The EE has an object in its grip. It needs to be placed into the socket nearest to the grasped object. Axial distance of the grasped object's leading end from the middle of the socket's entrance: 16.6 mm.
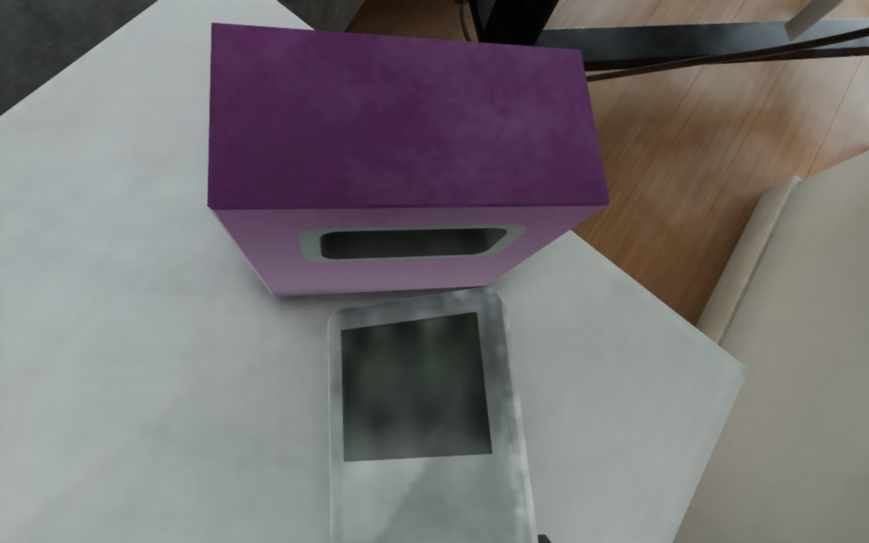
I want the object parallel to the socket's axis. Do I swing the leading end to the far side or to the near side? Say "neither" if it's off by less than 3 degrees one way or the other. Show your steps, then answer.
If it were straight, the object would be seen about 81° from end-on
It's seen about 77° from end-on
Its rear end leans 81 - 77 = 4° to the near side, so its leading end points to the far side
Answer: Near side

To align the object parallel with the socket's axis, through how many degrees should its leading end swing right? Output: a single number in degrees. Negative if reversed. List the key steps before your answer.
Leading end at (417, 302)
50 mm back along its center line: (433, 533)
If it were straight, that would be at (436, 529)
The difference has a component of 3.2 px left
At about 4.68 px/mm, that's 3.2 / 4.68 = 0.7 mm
Its rear end leans asin(0.7 / 50) = 1° that way, so its leading end points right
Answer: -1

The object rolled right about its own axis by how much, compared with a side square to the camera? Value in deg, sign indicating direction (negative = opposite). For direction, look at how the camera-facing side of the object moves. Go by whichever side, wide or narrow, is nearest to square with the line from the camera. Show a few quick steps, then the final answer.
Across its leading end, its midline runs from (343, 313) to (499, 290)
Square to the camera, that would run from (334, 308) to (498, 296)
So it's rolled about 18° left
Answer: -18

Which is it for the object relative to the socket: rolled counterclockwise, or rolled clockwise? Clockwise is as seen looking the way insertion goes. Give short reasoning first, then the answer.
Across its leading end, its midline runs from (343, 313) to (499, 290)
Matched to the socket, that would run from (333, 305) to (495, 300)
So it's rolled about 28° counterclockwise
Answer: Counterclockwise

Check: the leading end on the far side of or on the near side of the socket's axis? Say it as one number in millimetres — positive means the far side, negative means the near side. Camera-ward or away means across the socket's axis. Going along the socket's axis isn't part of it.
-6.1

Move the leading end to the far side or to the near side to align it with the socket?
Far side

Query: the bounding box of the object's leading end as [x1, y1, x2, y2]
[326, 282, 503, 318]

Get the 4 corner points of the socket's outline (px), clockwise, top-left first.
(318, 231), (513, 227), (483, 254), (321, 259)

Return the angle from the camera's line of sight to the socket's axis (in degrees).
73

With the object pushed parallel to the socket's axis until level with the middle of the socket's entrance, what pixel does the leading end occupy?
(411, 237)
